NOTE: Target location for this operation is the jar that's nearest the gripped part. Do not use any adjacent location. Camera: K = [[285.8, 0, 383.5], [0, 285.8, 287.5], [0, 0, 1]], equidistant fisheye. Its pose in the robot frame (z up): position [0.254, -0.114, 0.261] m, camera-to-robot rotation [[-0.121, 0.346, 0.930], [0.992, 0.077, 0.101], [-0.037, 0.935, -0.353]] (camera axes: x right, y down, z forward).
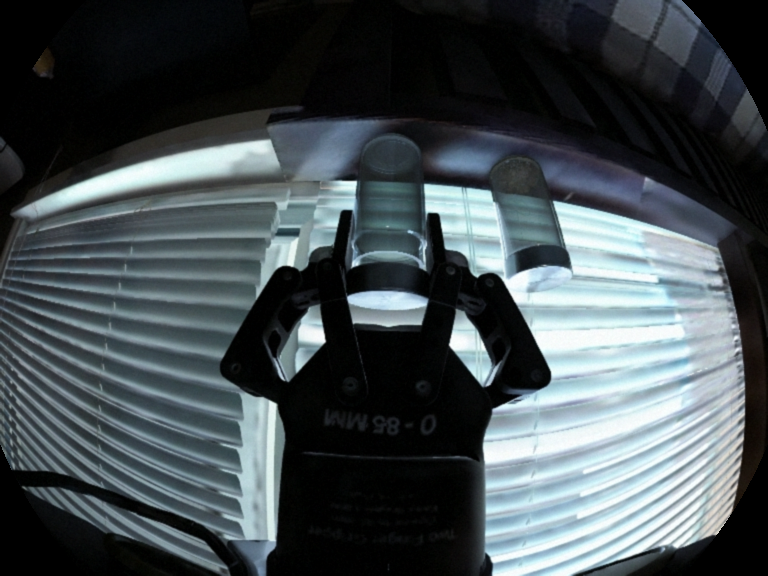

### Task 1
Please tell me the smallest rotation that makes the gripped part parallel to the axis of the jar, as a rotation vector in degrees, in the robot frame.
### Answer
[1, -5, 0]

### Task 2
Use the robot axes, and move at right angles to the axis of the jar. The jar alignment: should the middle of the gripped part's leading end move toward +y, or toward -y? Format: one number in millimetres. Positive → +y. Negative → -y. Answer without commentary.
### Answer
-0.5

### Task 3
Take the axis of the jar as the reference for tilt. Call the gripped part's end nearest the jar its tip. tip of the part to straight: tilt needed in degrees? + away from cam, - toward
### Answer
+4.7°

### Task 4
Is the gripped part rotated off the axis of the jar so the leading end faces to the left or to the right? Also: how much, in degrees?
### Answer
right, 0.1°

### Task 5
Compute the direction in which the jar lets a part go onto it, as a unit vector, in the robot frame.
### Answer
[0.00, 0.00, -1.00]

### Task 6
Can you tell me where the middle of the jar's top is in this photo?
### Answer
[387, 267]

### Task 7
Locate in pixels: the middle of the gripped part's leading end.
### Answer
[388, 276]

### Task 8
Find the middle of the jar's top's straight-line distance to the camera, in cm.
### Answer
15.4 cm

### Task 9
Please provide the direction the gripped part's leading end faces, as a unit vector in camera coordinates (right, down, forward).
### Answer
[0.04, -0.96, 0.27]

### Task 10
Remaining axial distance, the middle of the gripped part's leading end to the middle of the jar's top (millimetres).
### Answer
5.1 mm

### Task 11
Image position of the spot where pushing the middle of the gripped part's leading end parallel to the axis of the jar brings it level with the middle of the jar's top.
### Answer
[388, 268]
